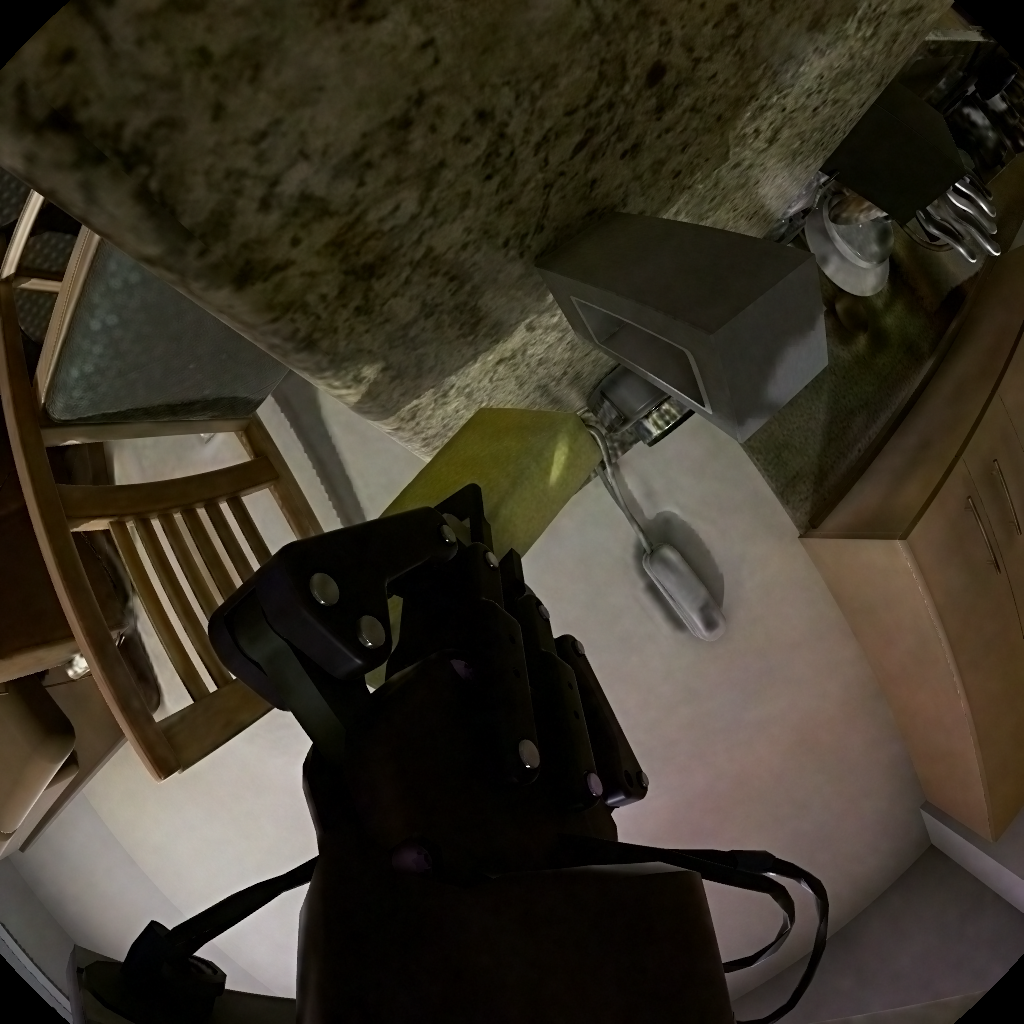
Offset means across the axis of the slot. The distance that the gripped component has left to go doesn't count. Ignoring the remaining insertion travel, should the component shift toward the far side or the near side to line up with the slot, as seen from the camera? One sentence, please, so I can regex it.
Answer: It should shift toward the near side.
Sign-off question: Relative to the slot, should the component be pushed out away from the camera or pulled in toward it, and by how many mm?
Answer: In toward the camera, 23.8 mm
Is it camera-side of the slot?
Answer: No.
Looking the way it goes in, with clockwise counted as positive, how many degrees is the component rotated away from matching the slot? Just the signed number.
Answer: -9.9
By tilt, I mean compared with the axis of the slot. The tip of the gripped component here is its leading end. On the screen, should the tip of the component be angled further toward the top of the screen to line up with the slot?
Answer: No
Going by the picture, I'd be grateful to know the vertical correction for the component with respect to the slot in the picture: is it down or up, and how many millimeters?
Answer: Up, 1.3 mm
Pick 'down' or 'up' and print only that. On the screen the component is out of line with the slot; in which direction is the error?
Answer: down
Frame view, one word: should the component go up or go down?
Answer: up
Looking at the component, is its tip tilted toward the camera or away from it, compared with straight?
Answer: away
